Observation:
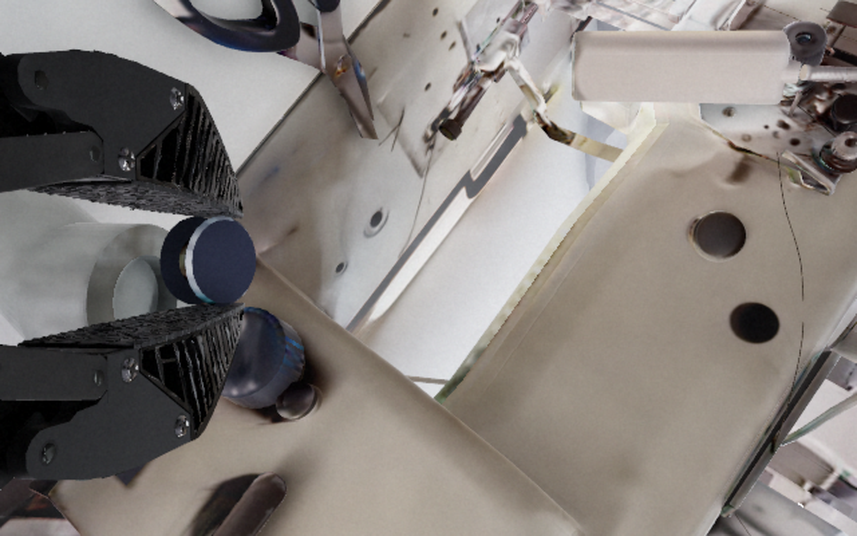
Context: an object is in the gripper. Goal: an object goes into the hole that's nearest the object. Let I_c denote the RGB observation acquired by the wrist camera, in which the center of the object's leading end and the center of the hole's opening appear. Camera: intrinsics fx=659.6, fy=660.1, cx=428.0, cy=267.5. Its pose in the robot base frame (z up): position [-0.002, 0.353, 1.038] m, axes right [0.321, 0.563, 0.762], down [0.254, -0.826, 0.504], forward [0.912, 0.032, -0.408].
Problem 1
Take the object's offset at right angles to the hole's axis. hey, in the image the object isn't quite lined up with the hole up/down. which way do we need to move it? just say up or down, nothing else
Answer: down

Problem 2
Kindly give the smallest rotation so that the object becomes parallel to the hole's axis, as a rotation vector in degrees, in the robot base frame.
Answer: [-3, 10, -5]

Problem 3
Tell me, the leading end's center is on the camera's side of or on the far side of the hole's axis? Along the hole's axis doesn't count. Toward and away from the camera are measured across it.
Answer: Camera's side

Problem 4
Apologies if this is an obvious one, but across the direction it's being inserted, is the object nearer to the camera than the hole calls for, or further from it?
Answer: nearer

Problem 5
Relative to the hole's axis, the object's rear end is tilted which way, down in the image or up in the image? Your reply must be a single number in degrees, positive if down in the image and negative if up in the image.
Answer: 0

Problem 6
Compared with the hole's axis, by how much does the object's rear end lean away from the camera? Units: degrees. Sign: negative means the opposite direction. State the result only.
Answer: -11

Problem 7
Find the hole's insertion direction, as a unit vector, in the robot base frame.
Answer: [0.00, -0.49, -0.87]

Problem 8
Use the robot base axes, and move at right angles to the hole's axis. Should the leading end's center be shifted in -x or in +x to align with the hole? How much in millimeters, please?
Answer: +x, 5.0 mm

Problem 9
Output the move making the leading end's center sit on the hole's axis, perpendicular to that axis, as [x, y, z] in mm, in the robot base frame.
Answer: [5.0, -10.0, 5.6]

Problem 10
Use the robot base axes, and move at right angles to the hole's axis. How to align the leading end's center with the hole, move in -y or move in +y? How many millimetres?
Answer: -y, 10.0 mm
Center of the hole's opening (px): (147, 299)
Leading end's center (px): (194, 260)
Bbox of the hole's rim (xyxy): [112, 254, 177, 343]
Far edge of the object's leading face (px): (228, 263)
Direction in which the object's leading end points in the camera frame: [-0.85, -0.03, 0.52]
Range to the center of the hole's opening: 22.0 cm
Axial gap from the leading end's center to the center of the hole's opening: 18.8 mm
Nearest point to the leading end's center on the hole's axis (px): (197, 302)
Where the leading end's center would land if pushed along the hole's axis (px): (143, 258)
